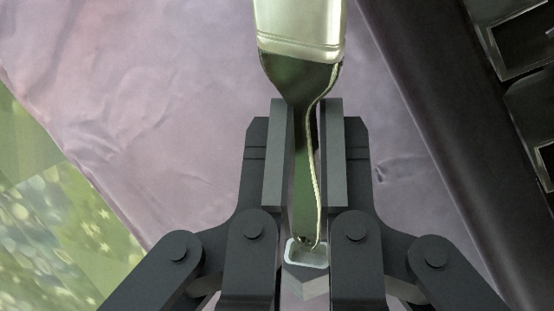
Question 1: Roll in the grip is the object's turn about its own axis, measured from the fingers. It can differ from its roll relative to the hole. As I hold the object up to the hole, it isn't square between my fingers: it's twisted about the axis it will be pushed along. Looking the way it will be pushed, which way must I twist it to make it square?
Counterclockwise
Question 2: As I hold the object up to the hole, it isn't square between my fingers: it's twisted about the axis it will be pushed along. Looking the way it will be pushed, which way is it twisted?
Clockwise
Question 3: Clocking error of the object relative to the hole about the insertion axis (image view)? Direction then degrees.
CW 11 deg
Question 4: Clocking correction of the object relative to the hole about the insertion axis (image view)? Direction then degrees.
CCW 11 deg
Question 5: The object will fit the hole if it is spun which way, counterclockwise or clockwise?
counterclockwise
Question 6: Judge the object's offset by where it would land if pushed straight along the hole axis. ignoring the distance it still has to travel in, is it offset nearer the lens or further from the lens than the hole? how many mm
further from the lens, 2.0 mm
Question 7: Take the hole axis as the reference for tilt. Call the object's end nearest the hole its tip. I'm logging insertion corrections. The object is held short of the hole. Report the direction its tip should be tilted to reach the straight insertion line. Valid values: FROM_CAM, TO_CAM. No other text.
FROM_CAM
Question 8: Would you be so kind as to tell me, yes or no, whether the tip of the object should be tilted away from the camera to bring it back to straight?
Yes
